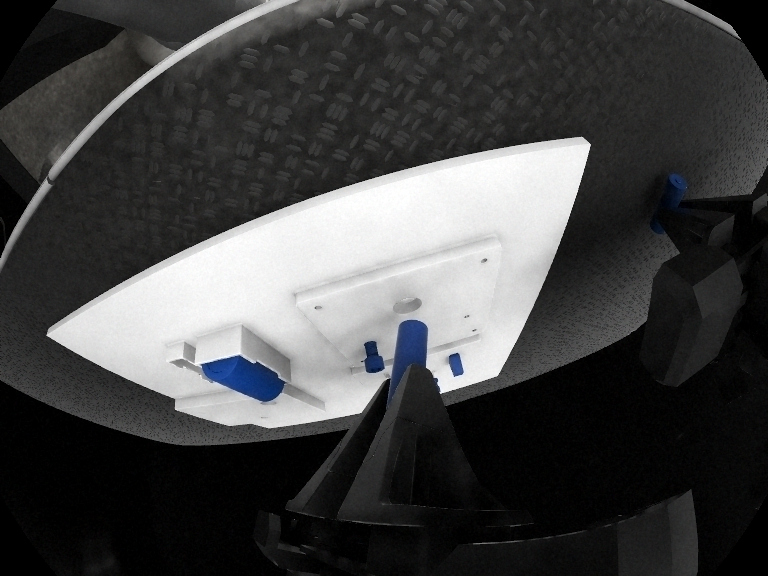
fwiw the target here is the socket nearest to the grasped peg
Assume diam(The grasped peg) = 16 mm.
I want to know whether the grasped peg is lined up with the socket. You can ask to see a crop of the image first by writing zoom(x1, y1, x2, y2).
zoom(360, 260, 490, 390)
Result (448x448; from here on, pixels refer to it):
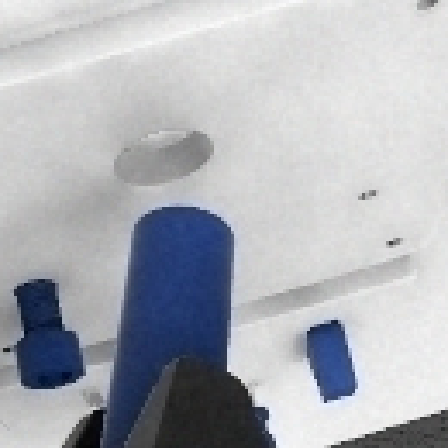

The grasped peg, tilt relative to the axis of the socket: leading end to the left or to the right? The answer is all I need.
Right

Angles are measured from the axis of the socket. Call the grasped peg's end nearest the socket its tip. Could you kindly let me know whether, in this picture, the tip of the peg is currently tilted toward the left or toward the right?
The tip is tilted toward the right.

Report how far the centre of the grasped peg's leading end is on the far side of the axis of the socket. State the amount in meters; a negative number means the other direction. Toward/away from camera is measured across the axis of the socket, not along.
-0.0061

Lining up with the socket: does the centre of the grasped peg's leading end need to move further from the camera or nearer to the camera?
Further

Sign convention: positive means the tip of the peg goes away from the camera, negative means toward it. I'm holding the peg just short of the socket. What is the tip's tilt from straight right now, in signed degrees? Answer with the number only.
17

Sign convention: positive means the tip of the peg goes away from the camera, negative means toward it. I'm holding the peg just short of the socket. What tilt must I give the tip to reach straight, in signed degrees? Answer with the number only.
-17

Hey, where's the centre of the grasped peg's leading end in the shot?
[183, 237]

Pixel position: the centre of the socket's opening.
[163, 159]

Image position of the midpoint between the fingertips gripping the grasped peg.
[160, 390]

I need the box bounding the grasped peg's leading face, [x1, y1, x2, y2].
[132, 202, 234, 270]

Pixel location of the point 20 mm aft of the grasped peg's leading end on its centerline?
[172, 344]

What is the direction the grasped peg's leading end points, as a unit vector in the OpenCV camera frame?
[0.14, -0.67, 0.73]

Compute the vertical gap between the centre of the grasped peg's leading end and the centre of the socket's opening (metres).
0.0177 m

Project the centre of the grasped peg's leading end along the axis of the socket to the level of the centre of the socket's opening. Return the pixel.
[157, 142]

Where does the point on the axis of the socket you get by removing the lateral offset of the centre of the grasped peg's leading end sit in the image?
[189, 252]
